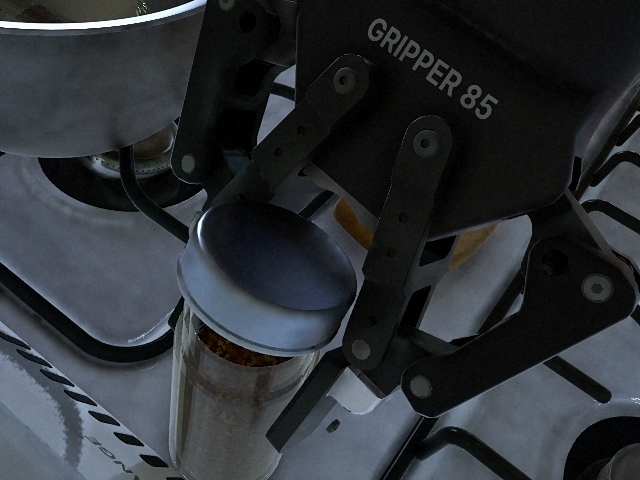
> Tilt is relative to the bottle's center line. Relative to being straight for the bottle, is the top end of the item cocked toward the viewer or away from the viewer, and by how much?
Away from the viewer, 16°

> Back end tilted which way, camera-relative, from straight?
Away from the camera.

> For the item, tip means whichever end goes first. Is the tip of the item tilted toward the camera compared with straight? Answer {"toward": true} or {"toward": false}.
{"toward": true}

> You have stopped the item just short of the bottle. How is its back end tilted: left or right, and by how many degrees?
Right, 12°

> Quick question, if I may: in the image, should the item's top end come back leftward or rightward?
It should come back 12° leftward.

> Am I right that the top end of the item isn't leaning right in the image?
No
